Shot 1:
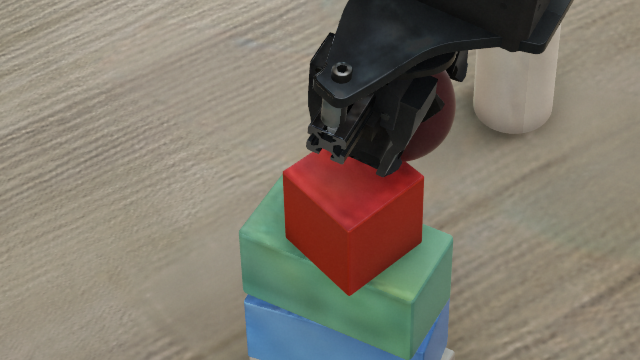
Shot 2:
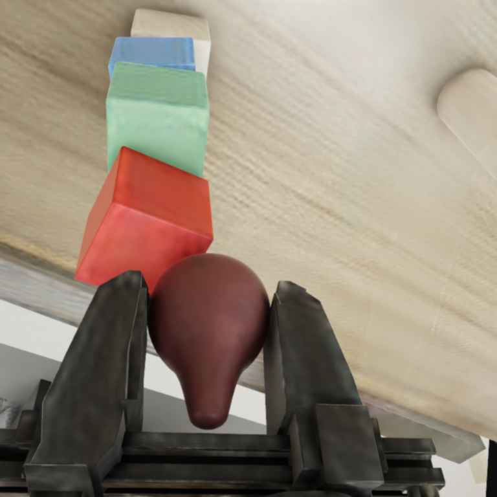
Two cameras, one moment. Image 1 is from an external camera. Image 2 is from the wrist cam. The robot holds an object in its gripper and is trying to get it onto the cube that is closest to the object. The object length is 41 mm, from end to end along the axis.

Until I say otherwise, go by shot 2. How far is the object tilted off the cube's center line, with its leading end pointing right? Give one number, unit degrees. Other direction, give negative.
3

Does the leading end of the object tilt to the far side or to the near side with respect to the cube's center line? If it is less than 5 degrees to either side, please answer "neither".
neither

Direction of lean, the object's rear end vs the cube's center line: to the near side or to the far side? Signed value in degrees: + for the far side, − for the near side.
1

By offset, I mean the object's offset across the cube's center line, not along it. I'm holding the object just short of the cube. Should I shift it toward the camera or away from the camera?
I should shift it toward the camera.

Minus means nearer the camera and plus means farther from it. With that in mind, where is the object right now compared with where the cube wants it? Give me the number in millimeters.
+6.3 mm
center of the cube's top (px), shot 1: [352, 174]
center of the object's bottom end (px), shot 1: [397, 124]
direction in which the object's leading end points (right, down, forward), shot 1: [0.02, 0.61, 0.79]
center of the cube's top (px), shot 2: [143, 259]
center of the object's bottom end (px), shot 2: [209, 290]
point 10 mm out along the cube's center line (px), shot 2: [141, 284]
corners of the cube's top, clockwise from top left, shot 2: [107, 199], [216, 237], [173, 308], [72, 280]
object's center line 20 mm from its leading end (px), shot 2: [208, 348]
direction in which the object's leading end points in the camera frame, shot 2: [-0.05, -0.65, 0.76]
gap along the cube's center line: 6.1 mm
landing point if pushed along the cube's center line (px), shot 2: [208, 275]
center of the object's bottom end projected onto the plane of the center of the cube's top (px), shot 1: [397, 138]
